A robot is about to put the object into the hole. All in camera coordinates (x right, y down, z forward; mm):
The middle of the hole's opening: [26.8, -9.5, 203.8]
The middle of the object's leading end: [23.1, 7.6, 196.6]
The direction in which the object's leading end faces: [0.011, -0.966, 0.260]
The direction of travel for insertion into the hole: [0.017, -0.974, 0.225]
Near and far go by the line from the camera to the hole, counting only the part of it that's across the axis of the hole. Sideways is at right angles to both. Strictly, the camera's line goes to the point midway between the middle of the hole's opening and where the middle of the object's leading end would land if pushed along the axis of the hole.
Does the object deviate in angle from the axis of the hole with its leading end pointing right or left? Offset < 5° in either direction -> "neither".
neither

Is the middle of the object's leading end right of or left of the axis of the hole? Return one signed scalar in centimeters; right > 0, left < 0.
-0.30

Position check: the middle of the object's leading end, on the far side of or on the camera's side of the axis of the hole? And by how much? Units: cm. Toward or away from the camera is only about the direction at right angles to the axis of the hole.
camera's side, 0.36 cm

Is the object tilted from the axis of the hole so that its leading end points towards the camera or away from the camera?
away
